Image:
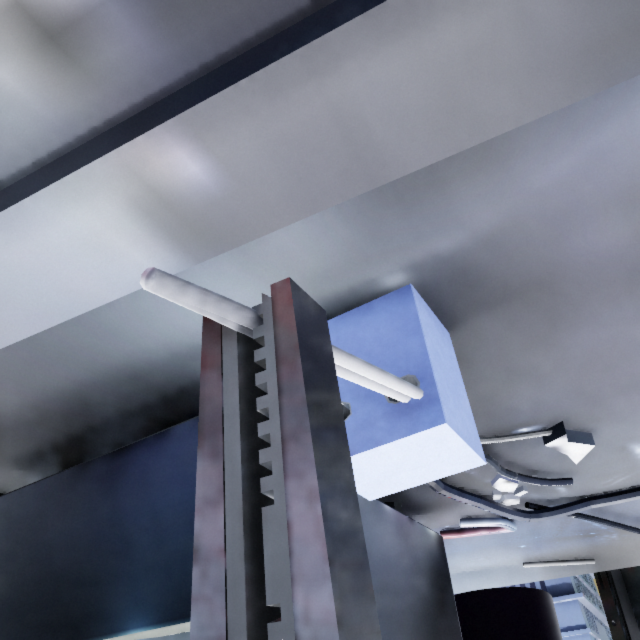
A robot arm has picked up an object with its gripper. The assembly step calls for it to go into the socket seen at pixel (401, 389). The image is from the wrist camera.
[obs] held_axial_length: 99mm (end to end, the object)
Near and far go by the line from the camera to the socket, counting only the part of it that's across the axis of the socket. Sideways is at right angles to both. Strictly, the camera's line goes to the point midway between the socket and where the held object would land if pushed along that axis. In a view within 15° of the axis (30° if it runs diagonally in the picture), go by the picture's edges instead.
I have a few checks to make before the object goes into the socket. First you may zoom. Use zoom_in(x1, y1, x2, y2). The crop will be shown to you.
zoom_in(360, 290, 540, 470)
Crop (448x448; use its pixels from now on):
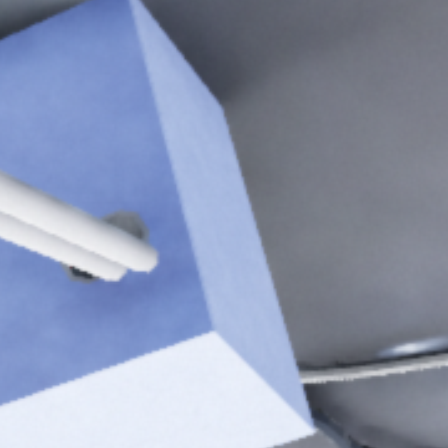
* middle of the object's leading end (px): x=130, y=262
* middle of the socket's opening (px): x=103, y=246
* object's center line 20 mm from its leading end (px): x=58, y=230
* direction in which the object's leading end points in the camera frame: [0.47, 0.26, 0.84]
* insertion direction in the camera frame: [0.51, 0.48, 0.71]
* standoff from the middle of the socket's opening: 7.2 mm
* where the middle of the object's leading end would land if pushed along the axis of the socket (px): x=157, y=288
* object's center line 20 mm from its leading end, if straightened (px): x=47, y=181
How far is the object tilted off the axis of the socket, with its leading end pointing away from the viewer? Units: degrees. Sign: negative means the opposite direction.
13
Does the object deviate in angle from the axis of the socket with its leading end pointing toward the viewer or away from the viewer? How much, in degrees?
away, 13 degrees
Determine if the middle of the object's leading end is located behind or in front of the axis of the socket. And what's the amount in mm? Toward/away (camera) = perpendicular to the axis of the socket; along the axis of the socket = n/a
in front, 8.9 mm
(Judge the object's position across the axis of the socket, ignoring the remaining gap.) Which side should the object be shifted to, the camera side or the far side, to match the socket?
The far side, 8.9 mm.
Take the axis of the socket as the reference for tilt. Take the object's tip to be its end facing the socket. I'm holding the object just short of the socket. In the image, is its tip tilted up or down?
Up
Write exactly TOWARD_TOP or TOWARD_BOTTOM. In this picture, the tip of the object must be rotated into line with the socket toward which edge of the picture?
TOWARD_BOTTOM
